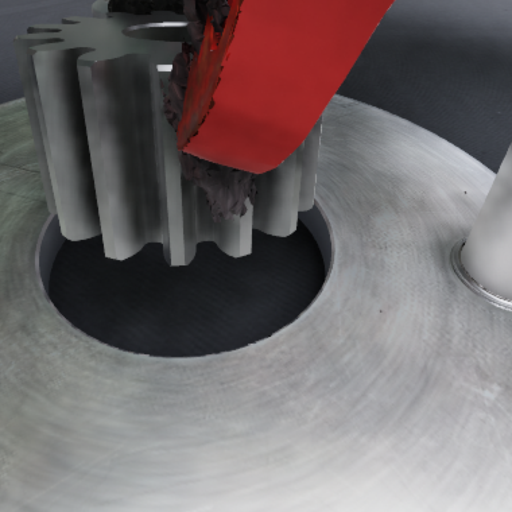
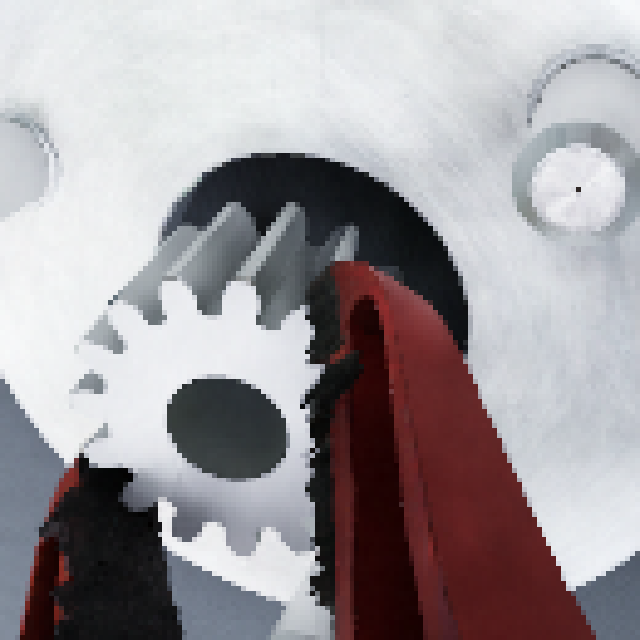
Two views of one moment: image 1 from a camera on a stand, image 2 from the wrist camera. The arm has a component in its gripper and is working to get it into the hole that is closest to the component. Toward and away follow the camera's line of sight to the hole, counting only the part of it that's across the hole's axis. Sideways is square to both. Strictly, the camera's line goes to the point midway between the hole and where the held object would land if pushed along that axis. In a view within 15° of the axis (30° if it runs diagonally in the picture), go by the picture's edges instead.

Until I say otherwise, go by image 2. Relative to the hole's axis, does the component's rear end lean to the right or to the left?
Right
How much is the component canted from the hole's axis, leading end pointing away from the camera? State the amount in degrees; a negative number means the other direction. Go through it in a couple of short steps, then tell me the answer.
If it were straight, the component would be seen about 39° from end-on
It's seen about 31° from end-on
Its rear end leans 39 - 31 = 8° nearer to the camera, so its leading end points further from the camera
So: 8
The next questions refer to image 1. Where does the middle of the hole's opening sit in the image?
[190, 229]
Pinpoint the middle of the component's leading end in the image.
[185, 189]
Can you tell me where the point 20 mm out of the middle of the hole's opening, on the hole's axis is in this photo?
[186, 131]
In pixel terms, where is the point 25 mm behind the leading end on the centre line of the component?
[178, 32]
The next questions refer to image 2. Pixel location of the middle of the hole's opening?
[302, 308]
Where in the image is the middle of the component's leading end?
[277, 336]
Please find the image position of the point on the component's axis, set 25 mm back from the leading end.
[226, 429]
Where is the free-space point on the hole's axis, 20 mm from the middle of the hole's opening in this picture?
[249, 378]
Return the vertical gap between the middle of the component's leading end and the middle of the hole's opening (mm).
9.2 mm
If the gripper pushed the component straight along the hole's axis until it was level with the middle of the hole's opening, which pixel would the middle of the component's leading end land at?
[300, 306]
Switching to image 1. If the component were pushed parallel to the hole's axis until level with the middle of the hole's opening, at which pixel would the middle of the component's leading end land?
[187, 230]
